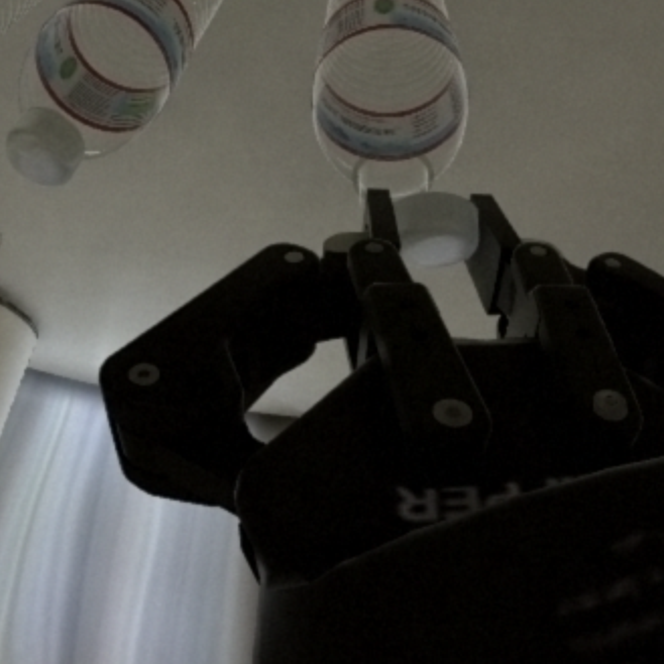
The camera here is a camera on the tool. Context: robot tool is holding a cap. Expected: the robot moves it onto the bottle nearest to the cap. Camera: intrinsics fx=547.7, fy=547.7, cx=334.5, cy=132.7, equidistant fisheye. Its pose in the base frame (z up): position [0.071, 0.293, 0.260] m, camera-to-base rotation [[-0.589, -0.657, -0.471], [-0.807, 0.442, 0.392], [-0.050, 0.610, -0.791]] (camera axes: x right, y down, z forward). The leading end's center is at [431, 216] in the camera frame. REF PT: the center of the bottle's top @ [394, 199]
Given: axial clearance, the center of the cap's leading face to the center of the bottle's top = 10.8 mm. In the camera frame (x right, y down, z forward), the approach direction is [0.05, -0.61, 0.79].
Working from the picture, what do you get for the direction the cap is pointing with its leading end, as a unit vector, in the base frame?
[0.19, -0.14, -0.97]
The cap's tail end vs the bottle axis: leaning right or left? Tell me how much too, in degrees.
2° left
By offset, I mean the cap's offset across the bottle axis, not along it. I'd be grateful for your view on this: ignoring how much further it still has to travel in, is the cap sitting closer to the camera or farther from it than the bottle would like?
closer
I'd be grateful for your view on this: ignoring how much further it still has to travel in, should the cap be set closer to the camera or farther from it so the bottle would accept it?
farther
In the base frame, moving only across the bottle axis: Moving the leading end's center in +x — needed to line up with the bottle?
Yes
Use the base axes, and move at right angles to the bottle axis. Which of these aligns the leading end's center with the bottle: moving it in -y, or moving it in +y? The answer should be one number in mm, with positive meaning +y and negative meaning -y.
+11.0
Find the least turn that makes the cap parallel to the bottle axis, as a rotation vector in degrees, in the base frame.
[8, 11, 0]
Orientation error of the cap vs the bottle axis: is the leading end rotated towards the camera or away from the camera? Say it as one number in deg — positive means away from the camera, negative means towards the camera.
-14
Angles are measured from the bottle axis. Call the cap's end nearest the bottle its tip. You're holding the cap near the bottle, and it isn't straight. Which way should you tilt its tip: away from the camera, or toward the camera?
away
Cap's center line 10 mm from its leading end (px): [432, 245]
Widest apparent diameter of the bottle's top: 70 px
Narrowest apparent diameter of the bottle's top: 50 px
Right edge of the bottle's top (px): [429, 196]
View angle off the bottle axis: 45°
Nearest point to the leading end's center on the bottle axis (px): [395, 224]
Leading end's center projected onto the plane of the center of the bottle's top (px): [428, 191]
